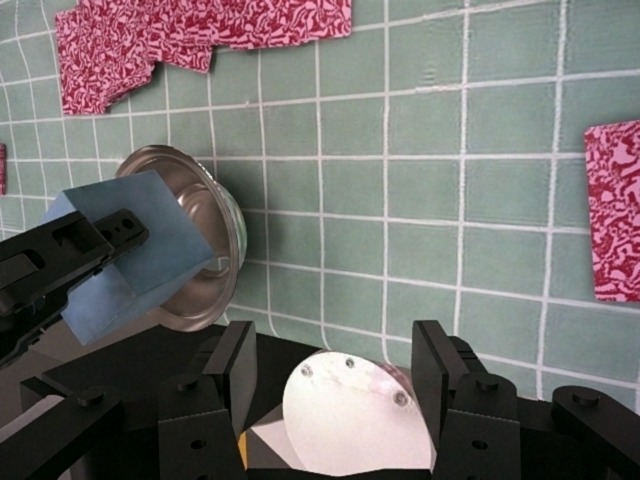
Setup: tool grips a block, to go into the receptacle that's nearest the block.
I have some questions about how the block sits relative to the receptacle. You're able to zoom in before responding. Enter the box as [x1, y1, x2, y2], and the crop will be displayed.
[40, 120, 370, 450]
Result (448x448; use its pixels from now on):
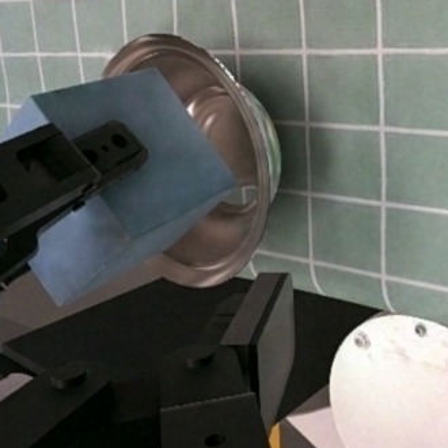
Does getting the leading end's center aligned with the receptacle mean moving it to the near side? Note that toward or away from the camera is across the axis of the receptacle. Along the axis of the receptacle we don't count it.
No
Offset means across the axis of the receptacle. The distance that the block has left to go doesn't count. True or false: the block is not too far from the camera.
True
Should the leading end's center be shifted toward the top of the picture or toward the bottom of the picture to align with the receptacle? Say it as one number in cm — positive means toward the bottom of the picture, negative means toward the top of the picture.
0.27
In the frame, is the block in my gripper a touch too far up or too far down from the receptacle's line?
up
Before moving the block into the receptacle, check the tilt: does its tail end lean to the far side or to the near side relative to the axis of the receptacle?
Near side
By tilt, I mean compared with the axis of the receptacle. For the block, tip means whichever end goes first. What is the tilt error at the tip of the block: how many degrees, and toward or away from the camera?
3° away from the camera
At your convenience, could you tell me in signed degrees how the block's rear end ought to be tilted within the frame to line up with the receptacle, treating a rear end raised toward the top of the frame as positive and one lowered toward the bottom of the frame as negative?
+6°
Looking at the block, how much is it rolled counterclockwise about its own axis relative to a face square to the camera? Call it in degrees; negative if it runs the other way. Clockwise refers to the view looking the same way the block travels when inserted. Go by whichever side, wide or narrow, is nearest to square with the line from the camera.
18
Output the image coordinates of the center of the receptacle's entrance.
(171, 164)
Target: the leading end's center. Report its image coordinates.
(162, 161)
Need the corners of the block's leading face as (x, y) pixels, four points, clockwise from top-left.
(155, 64), (241, 183), (169, 248), (92, 141)
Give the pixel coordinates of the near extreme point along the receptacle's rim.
(261, 143)
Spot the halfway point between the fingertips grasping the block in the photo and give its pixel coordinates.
(92, 185)
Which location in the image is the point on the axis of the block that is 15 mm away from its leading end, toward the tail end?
(140, 170)
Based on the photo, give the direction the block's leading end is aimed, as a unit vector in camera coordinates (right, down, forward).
[0.45, -0.28, 0.85]
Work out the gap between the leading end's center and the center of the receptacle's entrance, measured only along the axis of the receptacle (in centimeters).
1.14
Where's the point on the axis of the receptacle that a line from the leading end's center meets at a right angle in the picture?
(154, 168)
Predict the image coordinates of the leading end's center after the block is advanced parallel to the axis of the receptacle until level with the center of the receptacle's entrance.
(180, 157)
